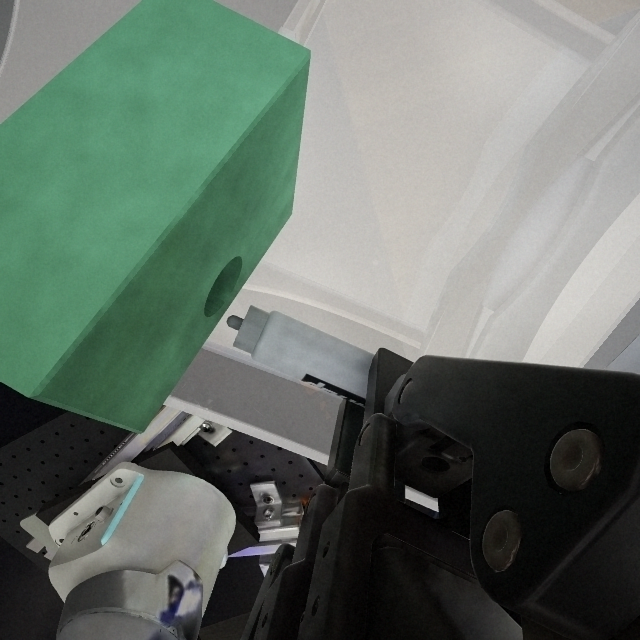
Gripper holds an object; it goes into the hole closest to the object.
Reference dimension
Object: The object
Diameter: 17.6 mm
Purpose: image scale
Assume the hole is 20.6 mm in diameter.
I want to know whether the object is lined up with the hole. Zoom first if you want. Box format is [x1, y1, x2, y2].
[140, 200, 430, 490]
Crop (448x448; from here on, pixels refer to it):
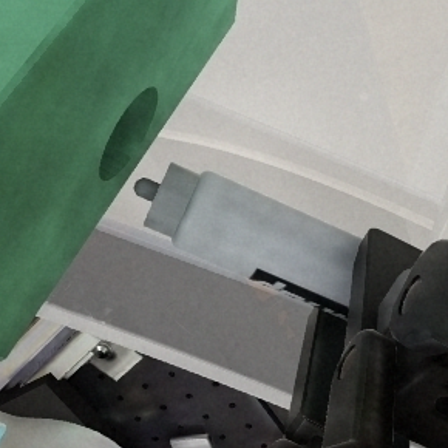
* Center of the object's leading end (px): [134, 183]
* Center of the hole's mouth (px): [129, 134]
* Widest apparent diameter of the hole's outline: 106 px
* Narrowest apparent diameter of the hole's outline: 31 px
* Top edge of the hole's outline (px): [156, 88]
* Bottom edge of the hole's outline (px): [103, 180]
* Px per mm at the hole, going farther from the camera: 1.5
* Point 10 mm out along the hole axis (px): [174, 159]
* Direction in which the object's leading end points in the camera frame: [-0.90, -0.41, -0.14]
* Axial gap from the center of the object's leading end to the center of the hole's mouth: 4 mm
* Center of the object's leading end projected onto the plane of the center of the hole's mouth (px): [119, 175]
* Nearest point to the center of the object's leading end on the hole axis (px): [145, 143]

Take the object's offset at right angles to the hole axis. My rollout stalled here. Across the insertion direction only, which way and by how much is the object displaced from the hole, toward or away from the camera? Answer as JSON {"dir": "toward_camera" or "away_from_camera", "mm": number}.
{"dir": "away_from_camera", "mm": 8}

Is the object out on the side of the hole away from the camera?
Yes

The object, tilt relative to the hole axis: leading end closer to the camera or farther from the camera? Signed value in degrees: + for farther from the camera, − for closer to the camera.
-11

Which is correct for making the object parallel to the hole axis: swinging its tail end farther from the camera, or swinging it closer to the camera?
Closer

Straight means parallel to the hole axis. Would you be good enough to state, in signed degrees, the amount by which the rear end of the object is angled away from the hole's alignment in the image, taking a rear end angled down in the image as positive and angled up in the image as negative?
-5°

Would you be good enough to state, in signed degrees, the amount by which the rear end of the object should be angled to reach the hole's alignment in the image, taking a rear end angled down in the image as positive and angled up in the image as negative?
+5°
